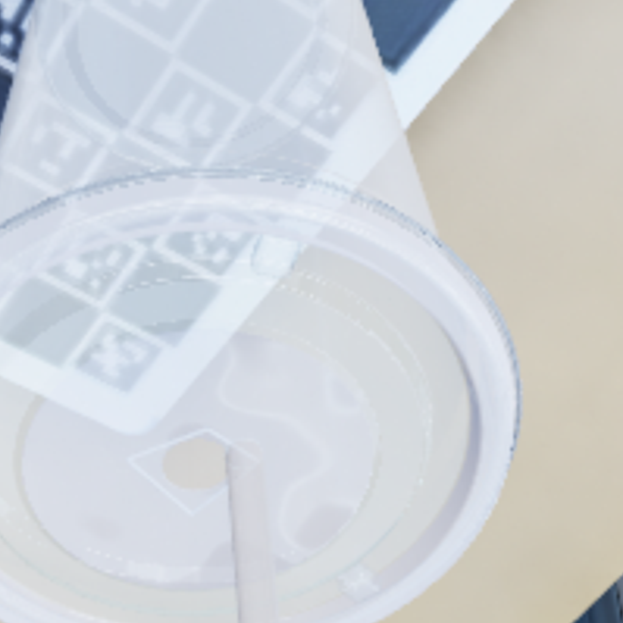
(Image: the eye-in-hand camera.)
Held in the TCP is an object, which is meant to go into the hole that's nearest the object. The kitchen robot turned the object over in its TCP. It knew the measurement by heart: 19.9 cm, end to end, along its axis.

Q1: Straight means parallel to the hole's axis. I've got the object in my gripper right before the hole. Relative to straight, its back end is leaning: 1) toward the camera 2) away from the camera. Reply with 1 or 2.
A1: 1
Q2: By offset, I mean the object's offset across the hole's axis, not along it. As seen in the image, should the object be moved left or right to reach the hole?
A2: Left
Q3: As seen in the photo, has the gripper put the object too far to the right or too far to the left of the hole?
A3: It has put it too far to the right.
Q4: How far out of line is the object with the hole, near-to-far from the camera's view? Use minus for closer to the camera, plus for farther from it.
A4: -7 mm
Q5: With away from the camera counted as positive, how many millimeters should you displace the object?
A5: 7 mm
